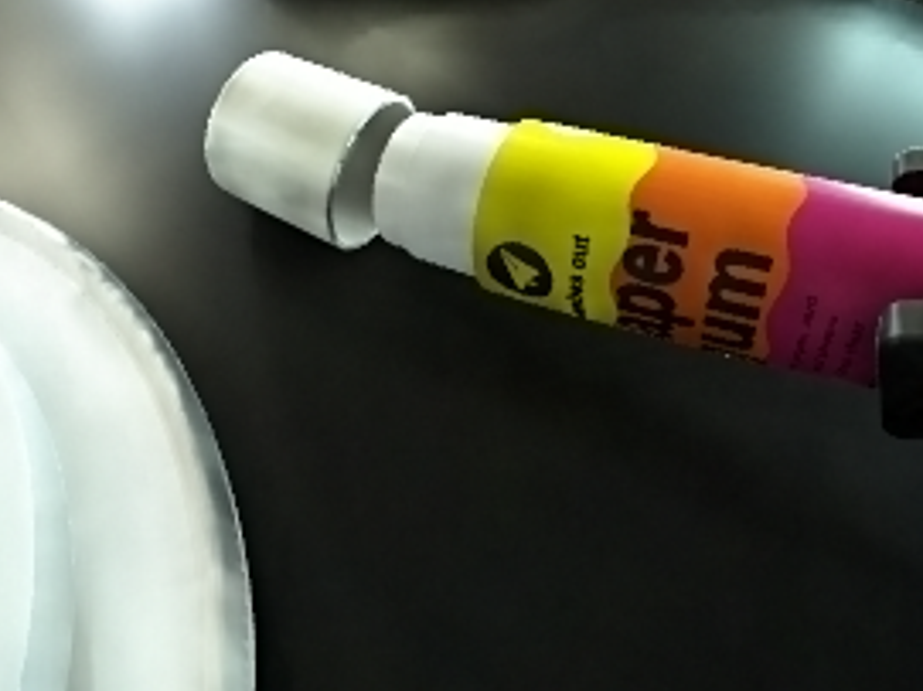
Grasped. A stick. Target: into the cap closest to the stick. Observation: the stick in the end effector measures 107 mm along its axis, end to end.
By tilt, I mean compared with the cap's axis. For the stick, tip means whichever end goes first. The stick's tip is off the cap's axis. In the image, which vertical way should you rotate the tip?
Up

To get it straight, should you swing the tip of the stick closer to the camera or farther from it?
closer

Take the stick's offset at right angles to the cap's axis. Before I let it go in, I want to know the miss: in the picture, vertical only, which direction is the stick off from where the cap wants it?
Up
